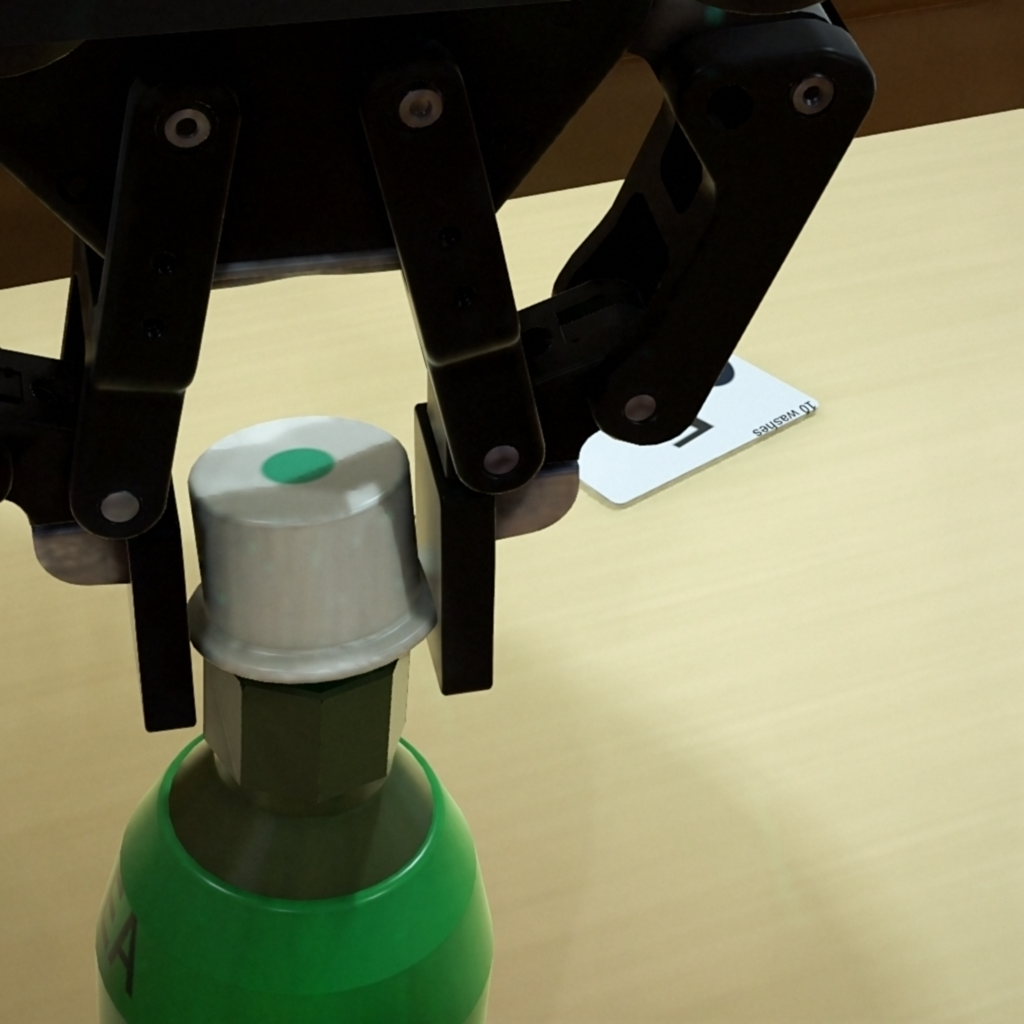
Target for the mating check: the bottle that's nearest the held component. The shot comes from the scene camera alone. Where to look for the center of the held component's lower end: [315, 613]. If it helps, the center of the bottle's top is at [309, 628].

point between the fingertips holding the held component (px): [311, 666]
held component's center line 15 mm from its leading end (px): [303, 520]
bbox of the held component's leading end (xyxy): [185, 547, 444, 685]
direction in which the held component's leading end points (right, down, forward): [0.07, 0.87, 0.49]
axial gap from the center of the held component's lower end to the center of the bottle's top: 4.6 mm
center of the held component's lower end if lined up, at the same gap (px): [310, 603]
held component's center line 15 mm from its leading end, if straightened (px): [318, 529]
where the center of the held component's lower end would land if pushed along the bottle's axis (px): [314, 638]

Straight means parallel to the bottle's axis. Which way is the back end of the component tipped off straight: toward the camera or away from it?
The back end is tipped away from the camera.

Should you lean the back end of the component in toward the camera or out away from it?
toward

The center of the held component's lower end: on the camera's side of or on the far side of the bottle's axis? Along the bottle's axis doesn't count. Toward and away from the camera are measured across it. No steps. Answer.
camera's side

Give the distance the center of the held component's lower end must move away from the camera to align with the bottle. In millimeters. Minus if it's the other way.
2.1

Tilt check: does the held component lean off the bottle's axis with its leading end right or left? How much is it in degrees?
8° right

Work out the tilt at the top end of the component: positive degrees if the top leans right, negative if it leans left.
-8°
